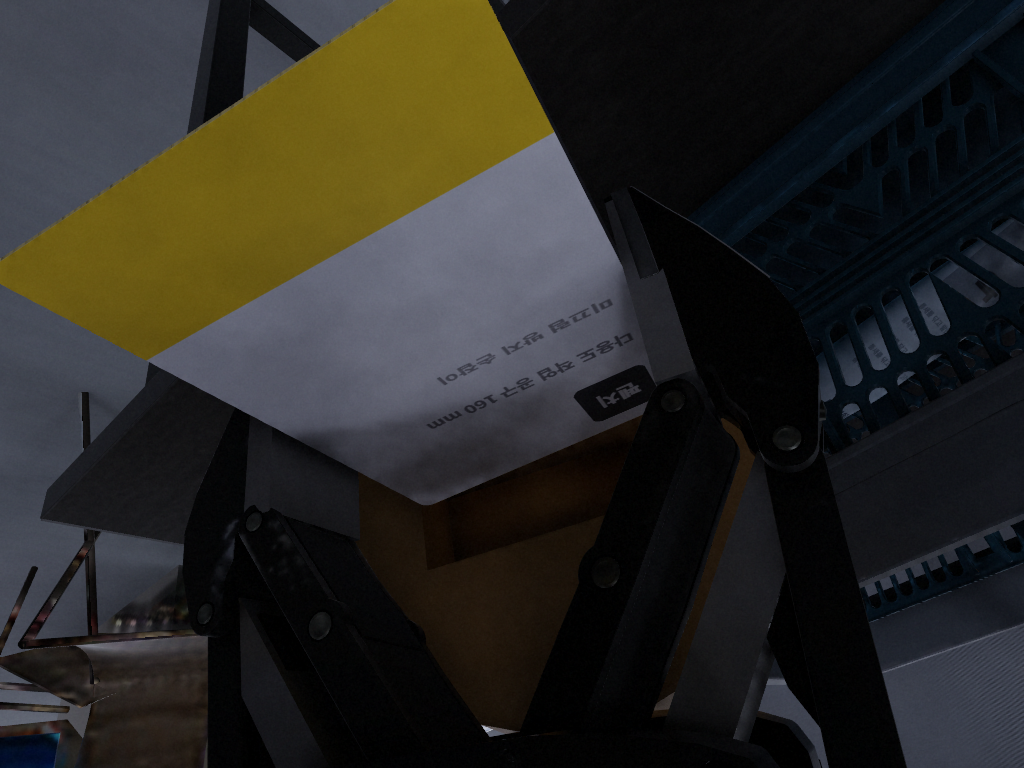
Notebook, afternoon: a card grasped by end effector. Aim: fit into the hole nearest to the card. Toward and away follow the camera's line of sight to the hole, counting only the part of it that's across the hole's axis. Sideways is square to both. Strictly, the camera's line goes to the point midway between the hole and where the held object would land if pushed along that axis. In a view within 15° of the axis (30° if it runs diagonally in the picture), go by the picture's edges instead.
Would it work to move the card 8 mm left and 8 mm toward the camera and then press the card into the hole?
Not yet. Tilt the card's rear end 11° right, pivoting on its leading end. Then make that move, and guide it straight in.
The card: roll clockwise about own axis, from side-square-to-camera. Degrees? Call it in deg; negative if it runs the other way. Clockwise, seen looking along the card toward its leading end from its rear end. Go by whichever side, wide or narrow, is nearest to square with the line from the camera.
25
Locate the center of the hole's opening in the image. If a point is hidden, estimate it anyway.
(541, 478)
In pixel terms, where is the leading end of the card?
(534, 403)
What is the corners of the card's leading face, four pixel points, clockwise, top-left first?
(411, 407), (643, 299), (685, 398), (426, 506)
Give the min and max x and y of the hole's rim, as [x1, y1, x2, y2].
[414, 391, 687, 570]
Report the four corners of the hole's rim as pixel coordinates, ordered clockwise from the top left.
(414, 468), (647, 391), (687, 490), (427, 570)
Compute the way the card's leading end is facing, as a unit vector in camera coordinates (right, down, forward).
[0.43, 0.43, 0.80]
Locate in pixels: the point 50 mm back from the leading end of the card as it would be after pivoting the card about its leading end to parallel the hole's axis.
(471, 271)
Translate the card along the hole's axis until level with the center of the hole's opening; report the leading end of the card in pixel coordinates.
(554, 444)
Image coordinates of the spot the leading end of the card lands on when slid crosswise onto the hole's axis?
(519, 439)
